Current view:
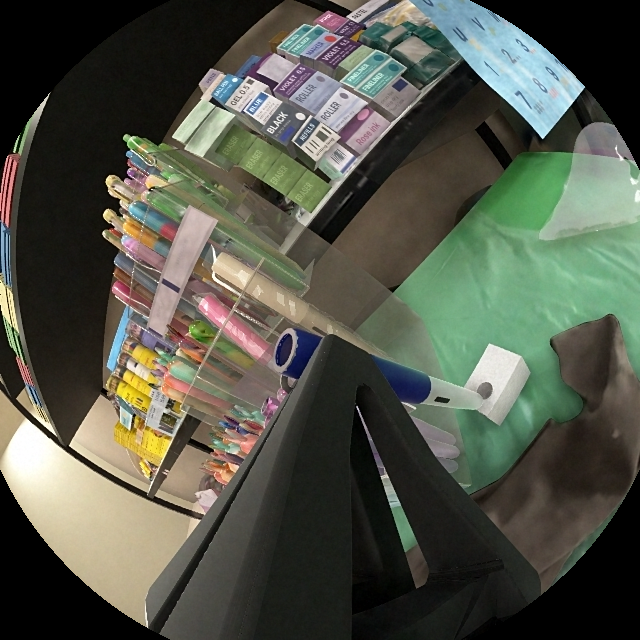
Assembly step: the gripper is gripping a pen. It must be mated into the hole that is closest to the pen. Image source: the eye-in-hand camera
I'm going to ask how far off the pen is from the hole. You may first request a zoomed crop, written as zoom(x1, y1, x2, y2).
zoom(410, 350, 510, 450)
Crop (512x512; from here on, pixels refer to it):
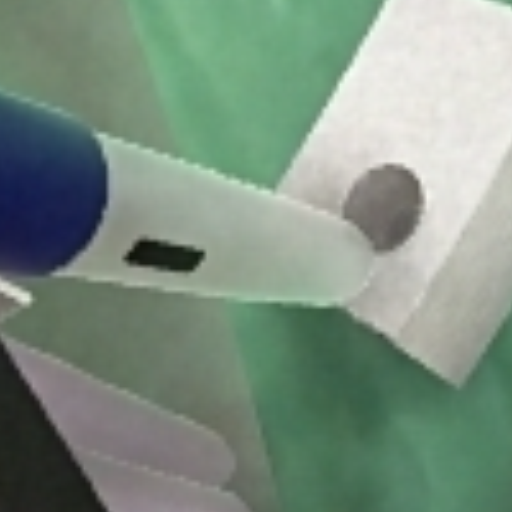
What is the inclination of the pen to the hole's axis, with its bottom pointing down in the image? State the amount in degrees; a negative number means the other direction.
-14
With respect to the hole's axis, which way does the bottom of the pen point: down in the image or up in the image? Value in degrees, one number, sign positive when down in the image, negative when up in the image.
-14
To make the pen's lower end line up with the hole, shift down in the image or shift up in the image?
up
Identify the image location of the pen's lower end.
(344, 264)
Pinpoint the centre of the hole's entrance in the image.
(382, 208)
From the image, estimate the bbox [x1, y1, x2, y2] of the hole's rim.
[341, 164, 424, 254]
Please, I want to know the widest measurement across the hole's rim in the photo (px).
95 px
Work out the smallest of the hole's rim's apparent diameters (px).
77 px
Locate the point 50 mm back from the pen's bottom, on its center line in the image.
(192, 230)
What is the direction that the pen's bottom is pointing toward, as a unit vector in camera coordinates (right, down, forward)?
[0.79, 0.33, 0.51]
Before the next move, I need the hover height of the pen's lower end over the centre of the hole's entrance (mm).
3 mm
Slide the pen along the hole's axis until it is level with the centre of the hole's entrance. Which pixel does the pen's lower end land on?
(352, 271)
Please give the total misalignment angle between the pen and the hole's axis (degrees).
14°
